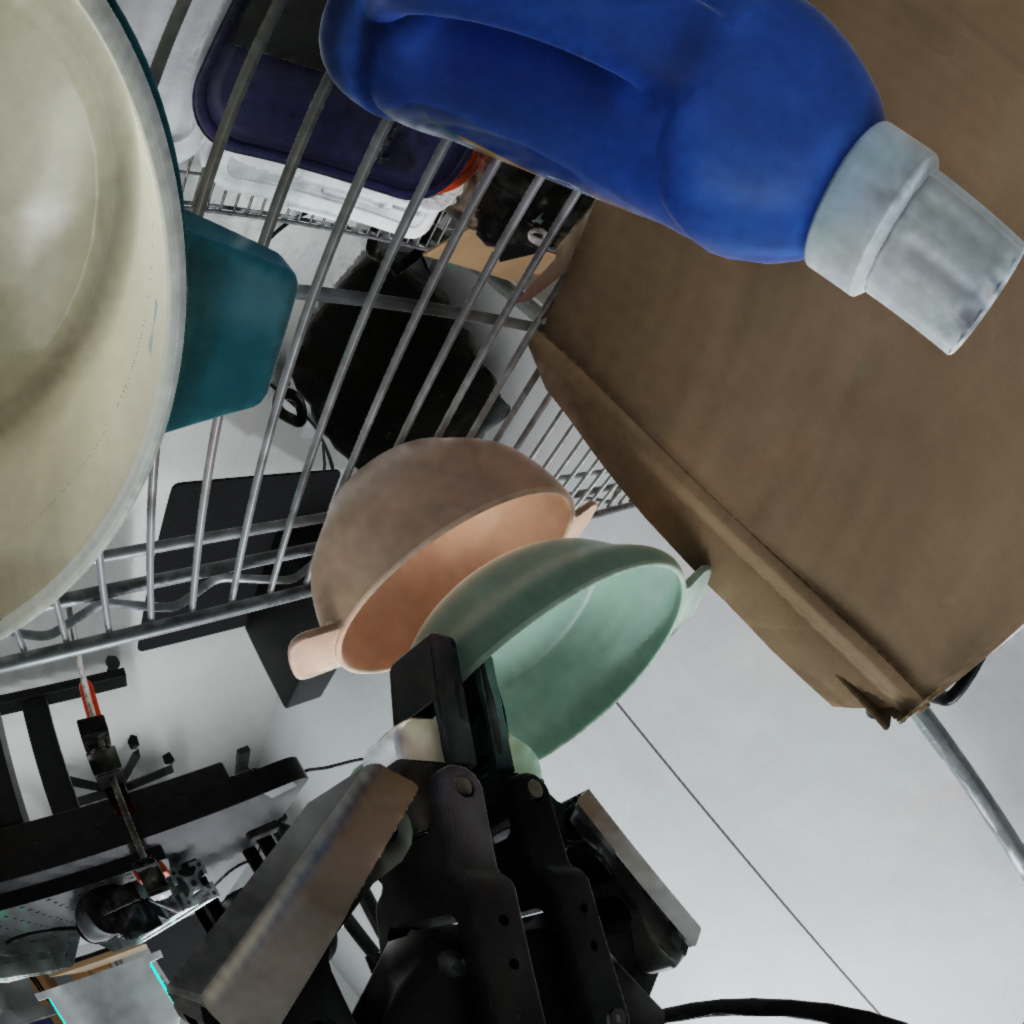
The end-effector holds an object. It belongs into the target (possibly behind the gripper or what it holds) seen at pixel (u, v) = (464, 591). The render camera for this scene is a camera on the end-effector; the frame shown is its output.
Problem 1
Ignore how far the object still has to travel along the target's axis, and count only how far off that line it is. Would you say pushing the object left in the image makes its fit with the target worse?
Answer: No
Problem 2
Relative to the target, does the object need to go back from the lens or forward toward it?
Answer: Back from the lens, 12.6 mm.
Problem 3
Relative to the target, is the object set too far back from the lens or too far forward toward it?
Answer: Too far forward toward the lens, 12.6 mm.
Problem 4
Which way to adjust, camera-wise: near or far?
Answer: Far.
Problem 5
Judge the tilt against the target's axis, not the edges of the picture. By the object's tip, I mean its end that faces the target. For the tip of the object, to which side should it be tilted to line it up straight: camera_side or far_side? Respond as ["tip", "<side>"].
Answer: ["tip", "camera_side"]
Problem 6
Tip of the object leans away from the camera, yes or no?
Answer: Yes
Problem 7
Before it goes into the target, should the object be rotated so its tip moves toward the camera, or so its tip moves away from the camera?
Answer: It should be rotated so its tip moves toward the camera.
